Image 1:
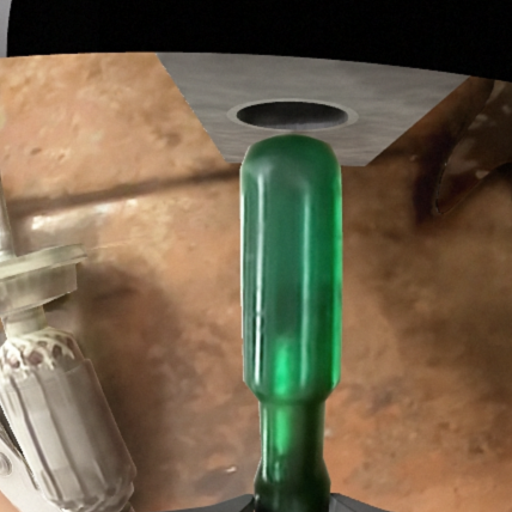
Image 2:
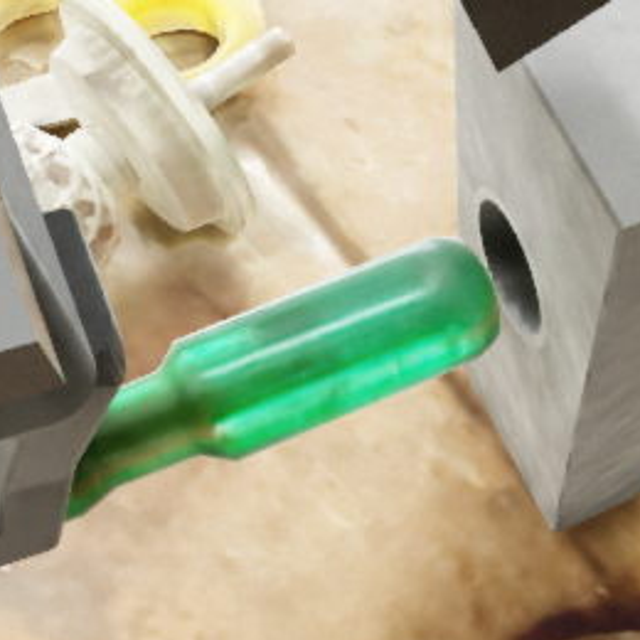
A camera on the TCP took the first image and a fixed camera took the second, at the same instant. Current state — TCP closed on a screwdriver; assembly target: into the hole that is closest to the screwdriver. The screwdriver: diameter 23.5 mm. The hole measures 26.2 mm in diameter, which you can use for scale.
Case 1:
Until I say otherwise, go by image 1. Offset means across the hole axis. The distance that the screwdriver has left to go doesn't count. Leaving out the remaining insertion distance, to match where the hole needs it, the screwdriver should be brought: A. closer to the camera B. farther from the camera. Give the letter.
A

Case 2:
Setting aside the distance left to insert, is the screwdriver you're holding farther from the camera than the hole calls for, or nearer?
Farther

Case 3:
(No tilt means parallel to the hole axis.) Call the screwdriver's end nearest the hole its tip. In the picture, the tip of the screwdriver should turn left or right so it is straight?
right

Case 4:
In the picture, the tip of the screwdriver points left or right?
left
